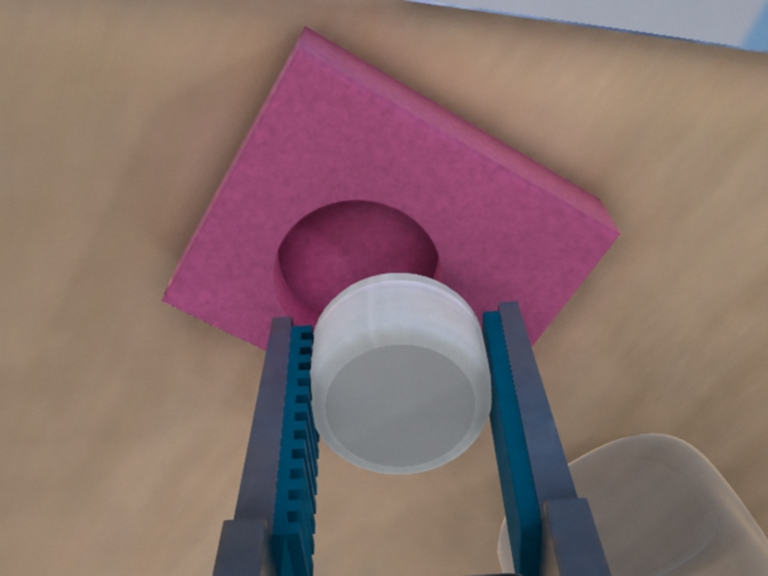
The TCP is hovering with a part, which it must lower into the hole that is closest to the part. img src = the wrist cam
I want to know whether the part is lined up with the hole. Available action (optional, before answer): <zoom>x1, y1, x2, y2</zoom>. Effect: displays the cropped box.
<zoom>240, 40, 680, 480</zoom>
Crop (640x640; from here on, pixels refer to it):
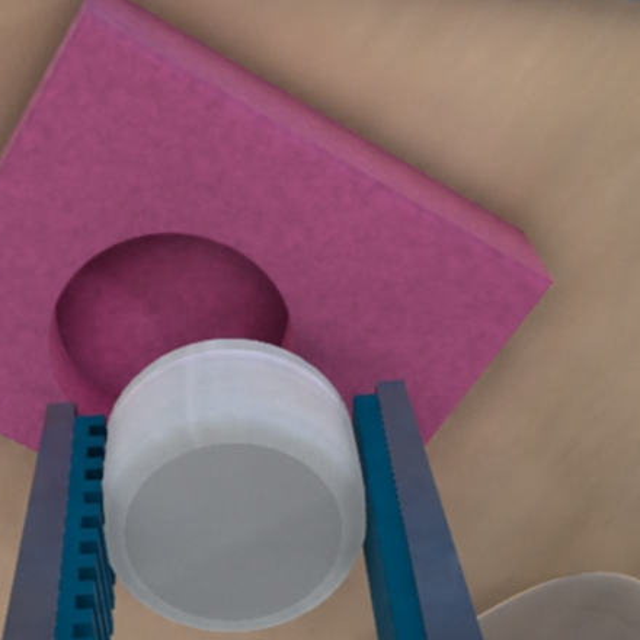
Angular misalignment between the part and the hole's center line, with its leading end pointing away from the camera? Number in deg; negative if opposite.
-0.6
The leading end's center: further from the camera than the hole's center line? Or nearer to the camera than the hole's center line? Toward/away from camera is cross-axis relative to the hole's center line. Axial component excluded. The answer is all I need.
Further
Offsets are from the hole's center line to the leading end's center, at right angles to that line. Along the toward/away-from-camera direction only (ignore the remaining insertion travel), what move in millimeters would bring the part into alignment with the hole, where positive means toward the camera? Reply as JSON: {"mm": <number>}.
{"mm": 5.5}
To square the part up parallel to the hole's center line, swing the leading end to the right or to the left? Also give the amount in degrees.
0.1° left
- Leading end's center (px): (228,438)
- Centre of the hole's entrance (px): (171,346)
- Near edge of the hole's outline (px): (168,232)
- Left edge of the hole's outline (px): (48,347)
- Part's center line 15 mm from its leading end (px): (231,502)
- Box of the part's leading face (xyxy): [110, 333, 346, 534]
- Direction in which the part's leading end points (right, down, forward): [-0.01, -0.48, 0.88]
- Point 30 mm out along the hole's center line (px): (167,459)
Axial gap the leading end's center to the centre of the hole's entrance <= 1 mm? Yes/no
No
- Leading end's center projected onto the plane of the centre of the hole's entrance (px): (225,379)
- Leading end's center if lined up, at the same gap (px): (169,403)
